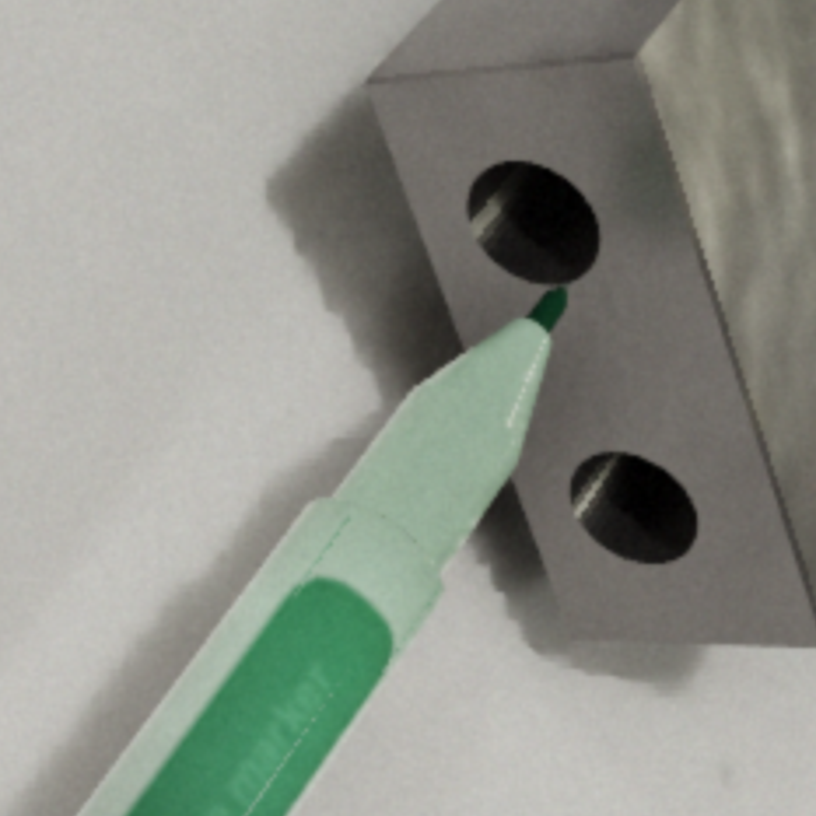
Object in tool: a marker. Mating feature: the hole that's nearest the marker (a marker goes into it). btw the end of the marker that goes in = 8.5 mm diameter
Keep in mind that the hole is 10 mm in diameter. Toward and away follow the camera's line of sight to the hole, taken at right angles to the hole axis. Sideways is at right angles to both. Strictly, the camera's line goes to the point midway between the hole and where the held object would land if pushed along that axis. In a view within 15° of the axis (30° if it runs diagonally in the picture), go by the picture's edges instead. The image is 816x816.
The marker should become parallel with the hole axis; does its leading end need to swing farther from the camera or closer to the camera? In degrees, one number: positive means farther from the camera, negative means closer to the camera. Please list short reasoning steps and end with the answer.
If it were straight, the marker would be seen about 42° from end-on
It's seen about 57° from end-on
Its tail end leans 57 - 42 = 15° farther from the camera, so its leading end points closer to the camera
=> 15
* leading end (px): (569, 281)
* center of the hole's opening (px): (533, 223)
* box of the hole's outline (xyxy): [467, 161, 599, 285]
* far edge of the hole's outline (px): (500, 266)
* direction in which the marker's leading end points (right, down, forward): [0.52, -0.68, 0.53]
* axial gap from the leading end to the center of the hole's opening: 4.4 mm
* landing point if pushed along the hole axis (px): (595, 246)
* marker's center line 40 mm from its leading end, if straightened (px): (287, 657)
